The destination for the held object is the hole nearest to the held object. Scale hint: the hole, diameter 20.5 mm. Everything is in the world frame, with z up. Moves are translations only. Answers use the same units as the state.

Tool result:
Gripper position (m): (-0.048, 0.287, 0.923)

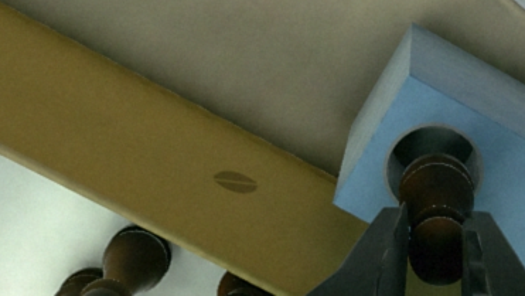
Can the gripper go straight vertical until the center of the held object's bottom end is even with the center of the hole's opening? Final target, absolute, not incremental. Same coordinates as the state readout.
(-0.048, 0.287, 0.921)
